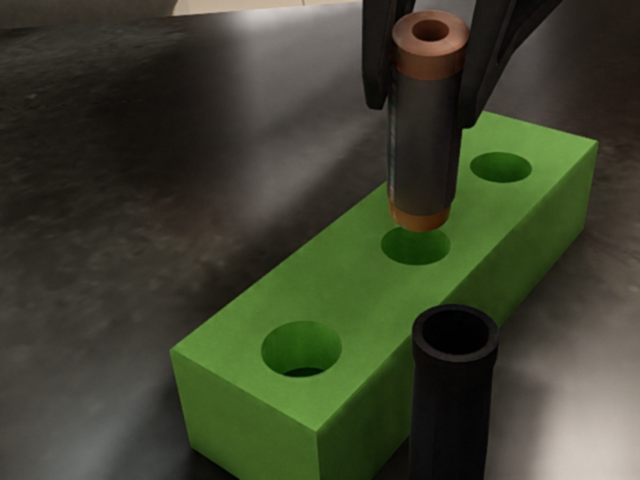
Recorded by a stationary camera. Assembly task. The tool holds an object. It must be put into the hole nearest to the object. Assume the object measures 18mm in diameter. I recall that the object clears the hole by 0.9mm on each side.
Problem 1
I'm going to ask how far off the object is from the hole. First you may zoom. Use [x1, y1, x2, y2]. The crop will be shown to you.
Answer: [200, 0, 580, 380]
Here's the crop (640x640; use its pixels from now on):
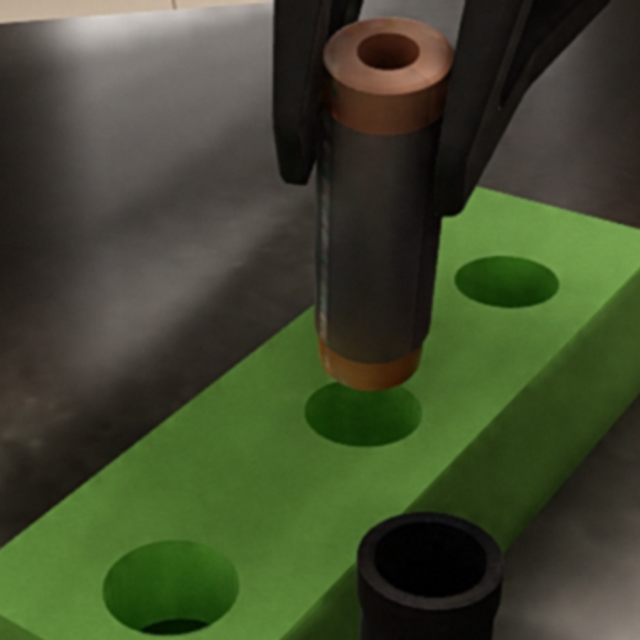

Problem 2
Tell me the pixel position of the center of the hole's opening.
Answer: x=363, y=411

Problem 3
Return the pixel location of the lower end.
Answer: x=369, y=354

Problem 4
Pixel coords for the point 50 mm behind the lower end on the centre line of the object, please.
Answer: x=385, y=100

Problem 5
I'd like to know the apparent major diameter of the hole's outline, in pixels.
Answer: 118 px

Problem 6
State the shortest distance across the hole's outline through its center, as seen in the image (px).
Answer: 69 px

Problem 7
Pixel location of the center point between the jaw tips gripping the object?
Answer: x=367, y=177

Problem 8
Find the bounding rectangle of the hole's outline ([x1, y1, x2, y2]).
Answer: [304, 378, 422, 447]

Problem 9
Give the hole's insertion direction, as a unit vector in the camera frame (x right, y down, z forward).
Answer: [0.05, 0.81, 0.58]

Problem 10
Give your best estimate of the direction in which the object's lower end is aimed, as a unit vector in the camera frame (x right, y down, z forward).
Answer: [0.06, 0.64, 0.77]

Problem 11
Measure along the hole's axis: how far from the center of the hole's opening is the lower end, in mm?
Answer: 13 mm

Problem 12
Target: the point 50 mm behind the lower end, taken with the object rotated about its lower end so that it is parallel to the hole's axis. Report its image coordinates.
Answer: x=378, y=52

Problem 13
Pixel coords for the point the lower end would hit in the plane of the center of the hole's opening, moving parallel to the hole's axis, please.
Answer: x=368, y=419

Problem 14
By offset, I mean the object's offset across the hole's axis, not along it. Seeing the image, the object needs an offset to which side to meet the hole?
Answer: The left

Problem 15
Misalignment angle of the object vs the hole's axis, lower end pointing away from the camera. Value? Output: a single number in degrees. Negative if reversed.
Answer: 15

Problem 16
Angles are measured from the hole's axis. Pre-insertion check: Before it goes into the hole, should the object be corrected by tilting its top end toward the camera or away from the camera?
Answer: Its top end should be tilted 15° away from the camera.

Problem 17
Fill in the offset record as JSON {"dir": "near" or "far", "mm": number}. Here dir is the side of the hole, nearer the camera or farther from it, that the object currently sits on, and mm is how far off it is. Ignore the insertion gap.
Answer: {"dir": "near", "mm": 2}

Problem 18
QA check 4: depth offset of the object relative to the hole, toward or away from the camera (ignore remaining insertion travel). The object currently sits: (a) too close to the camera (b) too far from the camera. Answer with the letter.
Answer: a
